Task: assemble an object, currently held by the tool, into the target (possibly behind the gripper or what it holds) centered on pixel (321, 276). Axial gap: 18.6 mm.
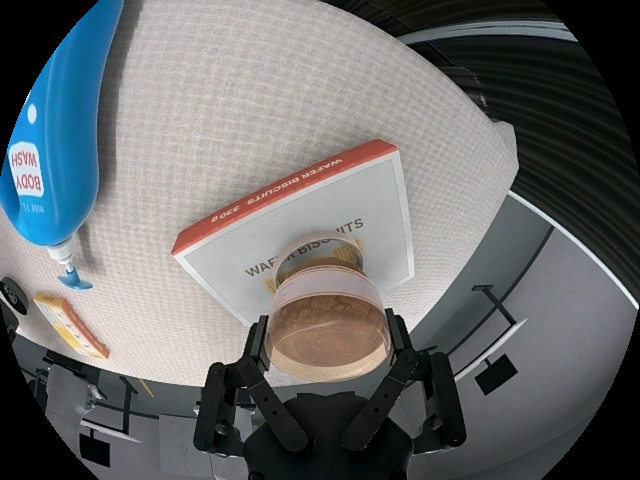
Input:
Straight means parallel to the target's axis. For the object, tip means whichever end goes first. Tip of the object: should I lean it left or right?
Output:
Left.

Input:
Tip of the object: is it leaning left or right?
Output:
Right.

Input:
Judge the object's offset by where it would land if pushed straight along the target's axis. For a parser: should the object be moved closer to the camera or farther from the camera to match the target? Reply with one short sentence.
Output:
It should be moved closer to the camera.

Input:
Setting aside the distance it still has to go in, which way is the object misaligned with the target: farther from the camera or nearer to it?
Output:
Farther

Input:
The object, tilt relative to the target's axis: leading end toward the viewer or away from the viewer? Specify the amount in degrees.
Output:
11° away

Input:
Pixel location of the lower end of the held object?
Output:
x=326, y=294

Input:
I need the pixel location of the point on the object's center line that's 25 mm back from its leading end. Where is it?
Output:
x=327, y=316

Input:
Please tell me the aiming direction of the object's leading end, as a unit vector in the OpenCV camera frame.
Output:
[0.01, -0.48, 0.88]

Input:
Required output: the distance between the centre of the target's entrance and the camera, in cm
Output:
19.9 cm

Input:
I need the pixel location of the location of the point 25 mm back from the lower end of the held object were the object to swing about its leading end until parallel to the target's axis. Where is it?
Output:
x=335, y=318

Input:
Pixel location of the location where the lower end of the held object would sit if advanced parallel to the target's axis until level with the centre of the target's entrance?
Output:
x=320, y=279
